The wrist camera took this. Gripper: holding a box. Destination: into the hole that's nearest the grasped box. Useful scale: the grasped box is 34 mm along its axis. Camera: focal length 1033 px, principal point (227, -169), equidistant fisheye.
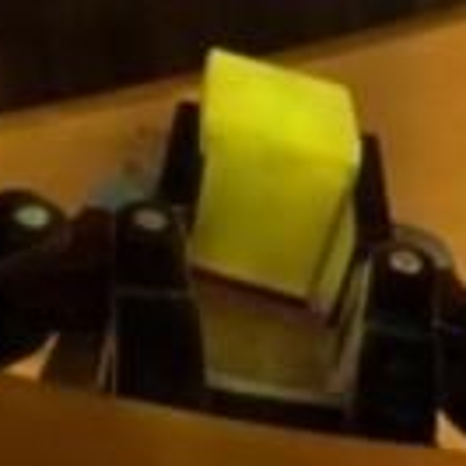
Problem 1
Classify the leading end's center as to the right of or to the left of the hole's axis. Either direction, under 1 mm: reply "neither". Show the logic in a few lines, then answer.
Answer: Leading end at (243, 236), hole at (257, 248)
Gap along the axis ≈ 5.3 mm
Pushed straight in, it lands at (238, 255)
Its miss has a component of 16.8 px to the left
Scale that way ≈ 4.76 px/mm
Offset = 16.8 / 4.76 = 3.5 mm
Answer: Left
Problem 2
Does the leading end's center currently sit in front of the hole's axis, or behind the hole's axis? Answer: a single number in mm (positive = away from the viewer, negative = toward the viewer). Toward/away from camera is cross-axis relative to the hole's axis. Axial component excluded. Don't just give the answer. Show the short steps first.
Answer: Leading end at (243, 236), hole at (257, 248)
Gap along the axis ≈ 5.3 mm
Pushed straight in, it lands at (238, 255)
Its miss has a component of 11.3 px toward the viewer
Scale that way ≈ 3.08 px/mm
Offset = 11.3 / 3.08 = 3.7 mm
Answer: -3.7
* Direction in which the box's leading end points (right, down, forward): [-0.20, 0.92, 0.33]
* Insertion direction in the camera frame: [-0.19, 0.93, 0.32]
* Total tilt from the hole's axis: 0 deg
